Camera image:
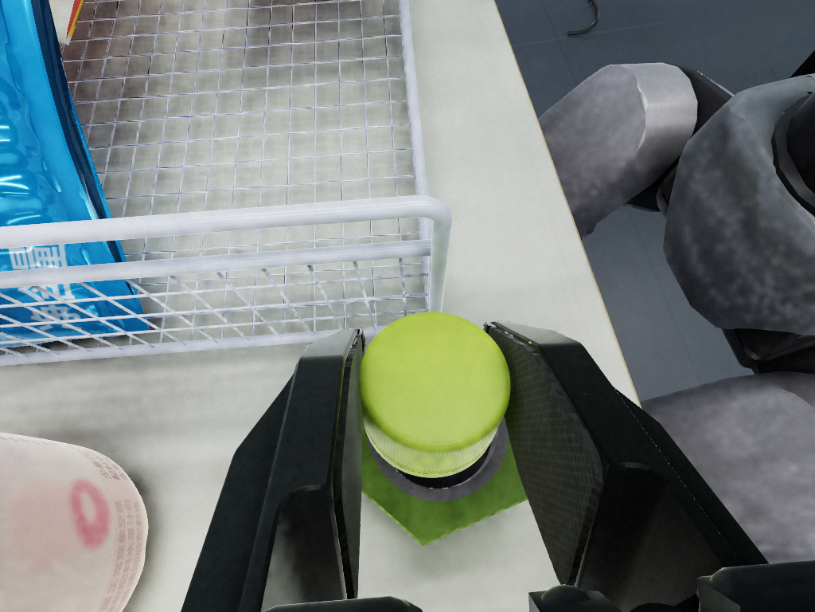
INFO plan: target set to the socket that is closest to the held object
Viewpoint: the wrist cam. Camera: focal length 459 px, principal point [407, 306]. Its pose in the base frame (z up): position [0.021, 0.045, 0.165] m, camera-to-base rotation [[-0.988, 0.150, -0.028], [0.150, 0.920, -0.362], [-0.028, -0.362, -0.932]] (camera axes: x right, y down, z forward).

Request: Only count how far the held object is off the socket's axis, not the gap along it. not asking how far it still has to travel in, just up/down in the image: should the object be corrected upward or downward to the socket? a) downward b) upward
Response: a
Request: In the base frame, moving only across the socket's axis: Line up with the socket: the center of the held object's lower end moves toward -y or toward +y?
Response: +y
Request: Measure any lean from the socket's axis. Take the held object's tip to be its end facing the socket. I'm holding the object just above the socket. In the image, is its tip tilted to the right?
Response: No
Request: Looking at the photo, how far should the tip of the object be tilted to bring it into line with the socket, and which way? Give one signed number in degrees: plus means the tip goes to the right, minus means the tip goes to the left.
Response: 2.5°
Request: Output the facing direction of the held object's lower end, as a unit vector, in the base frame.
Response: [0.08, 0.21, -0.98]
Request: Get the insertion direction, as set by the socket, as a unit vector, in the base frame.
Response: [0.00, 0.00, -1.00]
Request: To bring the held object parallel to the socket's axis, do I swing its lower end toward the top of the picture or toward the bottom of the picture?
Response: Up
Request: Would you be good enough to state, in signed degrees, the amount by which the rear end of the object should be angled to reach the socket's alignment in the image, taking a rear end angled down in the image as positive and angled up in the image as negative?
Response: +12.5°
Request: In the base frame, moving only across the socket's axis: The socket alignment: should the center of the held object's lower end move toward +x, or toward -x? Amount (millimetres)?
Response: 2 mm -x
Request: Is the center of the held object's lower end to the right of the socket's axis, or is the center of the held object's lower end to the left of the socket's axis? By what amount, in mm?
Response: 2 mm left
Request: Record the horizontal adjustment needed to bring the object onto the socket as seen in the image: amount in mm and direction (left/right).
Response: 2 mm right
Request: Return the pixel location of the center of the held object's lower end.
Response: [429, 408]
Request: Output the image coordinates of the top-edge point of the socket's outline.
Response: [436, 365]
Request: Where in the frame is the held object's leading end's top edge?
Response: [427, 349]
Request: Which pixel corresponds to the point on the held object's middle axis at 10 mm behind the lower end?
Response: [432, 390]
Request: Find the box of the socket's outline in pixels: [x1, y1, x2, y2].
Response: [378, 365, 498, 488]
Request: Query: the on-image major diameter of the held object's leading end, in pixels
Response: 134
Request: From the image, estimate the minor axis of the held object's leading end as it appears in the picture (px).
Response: 127
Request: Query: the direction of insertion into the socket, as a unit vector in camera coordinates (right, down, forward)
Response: [0.03, 0.36, 0.93]
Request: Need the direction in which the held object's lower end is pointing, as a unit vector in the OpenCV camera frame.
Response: [-0.02, 0.56, 0.83]
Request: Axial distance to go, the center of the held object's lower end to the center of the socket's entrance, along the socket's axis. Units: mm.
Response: Unclear from nearly end-on: roughly 13 to 27 mm. A side view would settle it.
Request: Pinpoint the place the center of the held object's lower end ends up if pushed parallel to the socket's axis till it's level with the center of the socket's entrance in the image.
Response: [428, 421]
